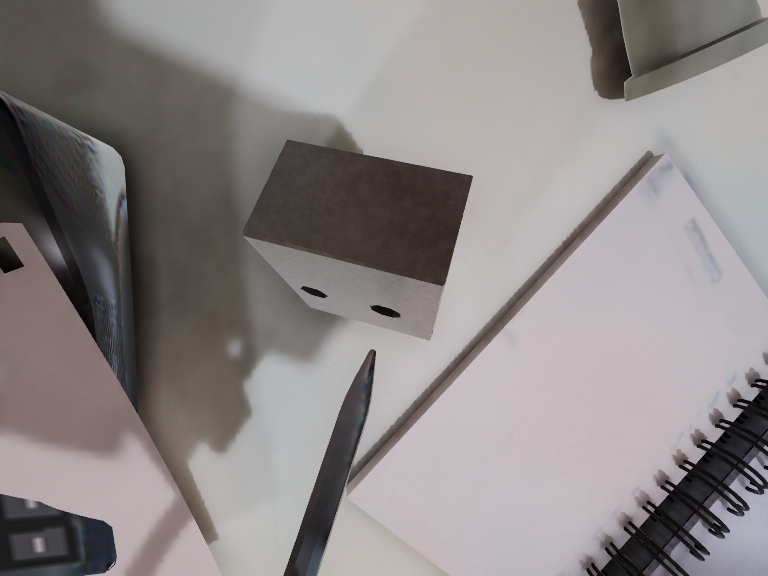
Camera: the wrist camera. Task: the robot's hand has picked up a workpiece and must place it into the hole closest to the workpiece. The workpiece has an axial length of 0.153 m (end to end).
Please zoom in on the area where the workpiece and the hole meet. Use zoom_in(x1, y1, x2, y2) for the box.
zoom_in(280, 250, 480, 450)
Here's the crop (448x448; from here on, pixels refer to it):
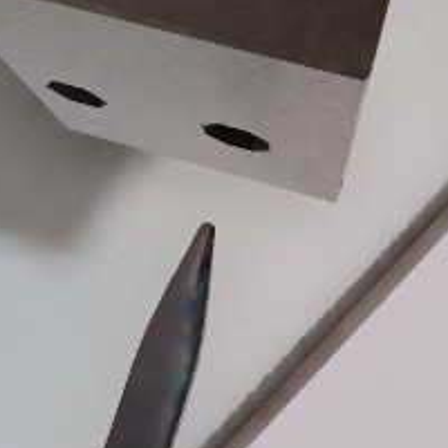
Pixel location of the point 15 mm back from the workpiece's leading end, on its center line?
[171, 345]
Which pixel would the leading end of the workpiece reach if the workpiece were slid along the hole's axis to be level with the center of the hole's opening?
[233, 144]
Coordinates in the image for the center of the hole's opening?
[236, 138]
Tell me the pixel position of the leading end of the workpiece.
[209, 222]
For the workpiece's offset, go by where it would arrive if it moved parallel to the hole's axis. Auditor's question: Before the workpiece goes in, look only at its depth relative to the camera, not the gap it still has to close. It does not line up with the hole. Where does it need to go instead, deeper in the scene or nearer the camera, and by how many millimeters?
Nearer the camera, 4 mm
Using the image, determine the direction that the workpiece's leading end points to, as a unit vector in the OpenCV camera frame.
[0.29, -0.92, 0.27]
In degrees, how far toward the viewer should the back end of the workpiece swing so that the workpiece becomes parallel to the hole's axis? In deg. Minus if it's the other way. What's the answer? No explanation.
2
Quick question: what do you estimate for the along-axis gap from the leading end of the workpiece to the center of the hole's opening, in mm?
10
